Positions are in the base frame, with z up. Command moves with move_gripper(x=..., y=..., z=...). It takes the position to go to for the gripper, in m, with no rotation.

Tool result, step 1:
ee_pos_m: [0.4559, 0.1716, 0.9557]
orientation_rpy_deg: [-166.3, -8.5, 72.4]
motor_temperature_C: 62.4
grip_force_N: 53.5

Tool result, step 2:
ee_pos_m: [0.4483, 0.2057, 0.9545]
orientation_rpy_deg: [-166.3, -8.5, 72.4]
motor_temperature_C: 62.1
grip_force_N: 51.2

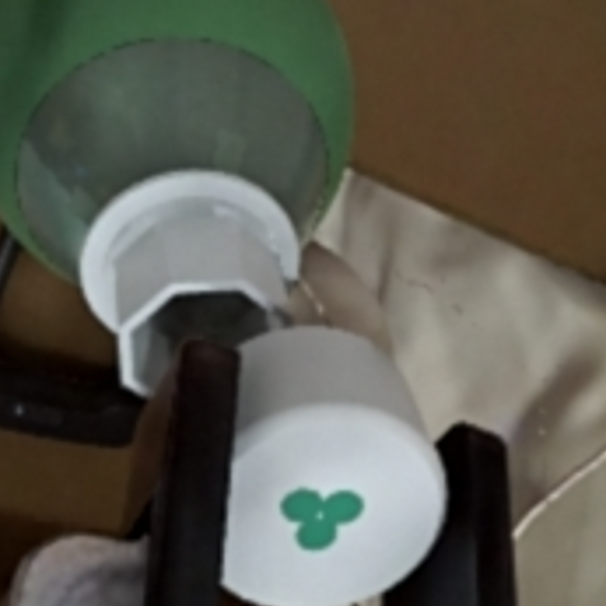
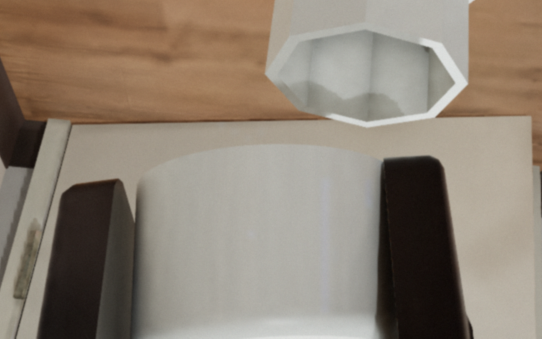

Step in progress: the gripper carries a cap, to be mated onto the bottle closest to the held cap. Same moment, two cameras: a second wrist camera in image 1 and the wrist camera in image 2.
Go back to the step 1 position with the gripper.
move_gripper(x=0.4559, y=0.1716, z=0.9557)
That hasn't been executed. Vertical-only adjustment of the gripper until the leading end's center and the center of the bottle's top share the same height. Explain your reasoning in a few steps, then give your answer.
Now at [0.4483, 0.2057, 0.9545]
Move by [0.0000, 0.0000, -0.0140]
x: 0.4483 + 0.0000 = 0.4483
y: 0.2057 + 0.0000 = 0.2057
z: 0.9545 - 0.0140 = 0.9405
Answer: move_gripper(x=0.4483, y=0.2057, z=0.9405)
